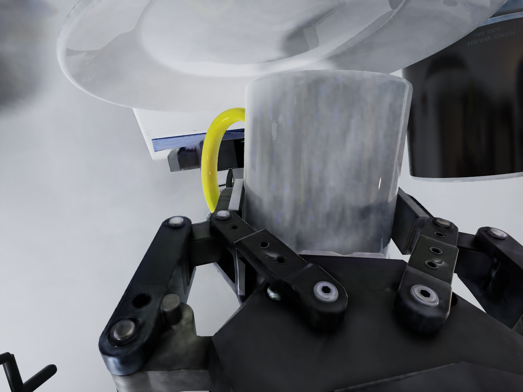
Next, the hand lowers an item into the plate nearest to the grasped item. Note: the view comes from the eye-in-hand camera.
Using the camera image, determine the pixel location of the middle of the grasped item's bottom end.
(324, 87)

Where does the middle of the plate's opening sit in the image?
(276, 72)

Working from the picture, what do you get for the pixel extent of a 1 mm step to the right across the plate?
1.9

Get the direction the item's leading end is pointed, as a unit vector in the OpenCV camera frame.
[0.03, -0.98, -0.22]

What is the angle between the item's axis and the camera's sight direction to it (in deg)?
80°

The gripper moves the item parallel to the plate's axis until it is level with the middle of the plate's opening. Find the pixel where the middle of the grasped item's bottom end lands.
(321, 61)

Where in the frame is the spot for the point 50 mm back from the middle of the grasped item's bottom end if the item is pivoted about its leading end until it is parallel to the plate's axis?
(335, 182)

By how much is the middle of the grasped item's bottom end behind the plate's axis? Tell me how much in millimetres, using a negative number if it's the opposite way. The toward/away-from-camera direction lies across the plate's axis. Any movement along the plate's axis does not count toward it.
-1.8

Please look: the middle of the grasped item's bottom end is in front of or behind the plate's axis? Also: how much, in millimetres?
in front, 1.8 mm

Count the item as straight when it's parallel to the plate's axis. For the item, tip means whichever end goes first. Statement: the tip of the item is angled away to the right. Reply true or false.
true

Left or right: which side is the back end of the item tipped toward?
Left

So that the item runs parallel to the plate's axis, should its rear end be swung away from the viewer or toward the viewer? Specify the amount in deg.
toward, 2°

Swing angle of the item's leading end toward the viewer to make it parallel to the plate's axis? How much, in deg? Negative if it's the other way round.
-2
